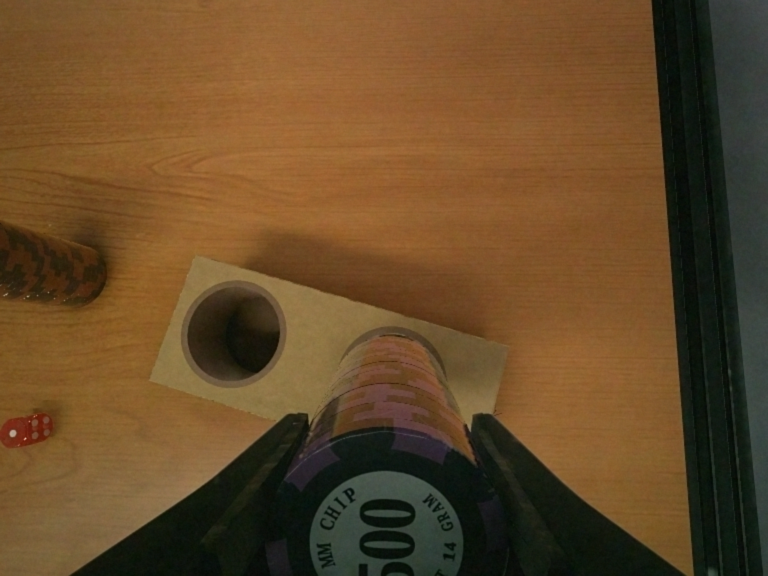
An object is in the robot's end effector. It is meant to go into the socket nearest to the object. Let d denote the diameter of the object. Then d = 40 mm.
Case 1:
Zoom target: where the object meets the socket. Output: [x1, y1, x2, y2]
[210, 186, 600, 576]
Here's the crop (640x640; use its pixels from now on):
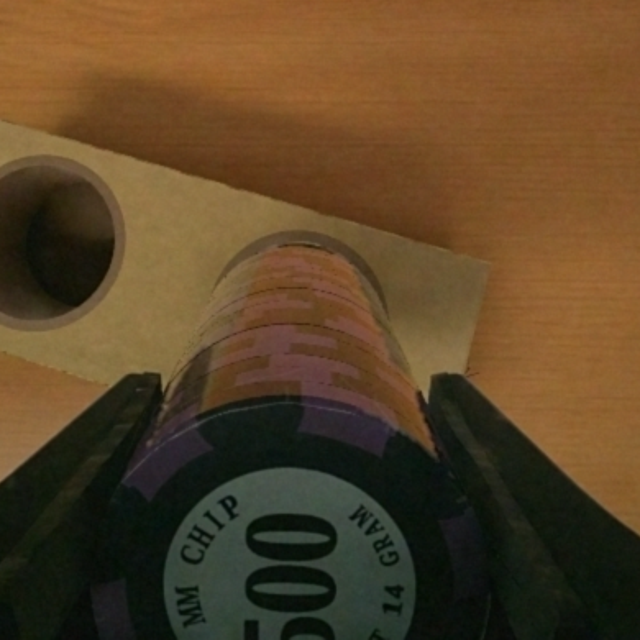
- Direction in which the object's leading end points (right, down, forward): [0.02, -0.08, 1.00]
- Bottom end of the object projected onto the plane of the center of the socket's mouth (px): (297, 319)
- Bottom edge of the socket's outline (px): (297, 404)
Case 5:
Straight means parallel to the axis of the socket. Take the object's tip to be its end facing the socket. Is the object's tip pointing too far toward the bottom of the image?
No
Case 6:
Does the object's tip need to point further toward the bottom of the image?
Yes
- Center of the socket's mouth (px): (297, 321)
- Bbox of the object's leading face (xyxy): [201, 246, 388, 428]
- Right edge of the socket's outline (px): (377, 321)
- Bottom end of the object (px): (294, 338)
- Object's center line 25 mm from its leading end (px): (293, 391)
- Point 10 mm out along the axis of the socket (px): (296, 325)
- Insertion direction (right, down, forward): [0.03, 0.14, 0.99]
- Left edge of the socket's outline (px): (218, 321)
